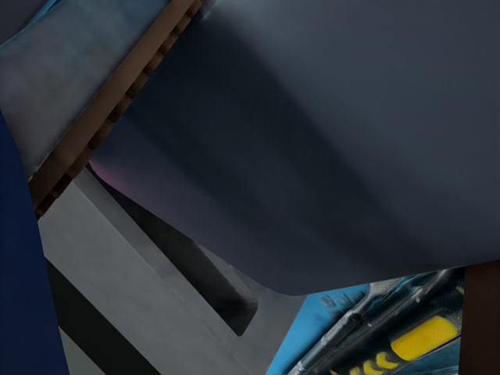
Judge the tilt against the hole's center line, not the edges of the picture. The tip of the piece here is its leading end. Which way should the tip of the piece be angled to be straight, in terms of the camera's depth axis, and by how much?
Toward the camera, 11.3°

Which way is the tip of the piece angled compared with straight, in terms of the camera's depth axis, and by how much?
Away from the camera, 11.3°

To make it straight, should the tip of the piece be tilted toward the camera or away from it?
The tip should be tilted 11.3° toward the camera.

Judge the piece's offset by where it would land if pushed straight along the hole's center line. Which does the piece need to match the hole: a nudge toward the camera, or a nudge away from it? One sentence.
It needs a nudge toward the camera.

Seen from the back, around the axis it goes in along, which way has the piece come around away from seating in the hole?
Counterclockwise

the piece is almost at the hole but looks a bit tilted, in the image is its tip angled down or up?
its tip is angled down.
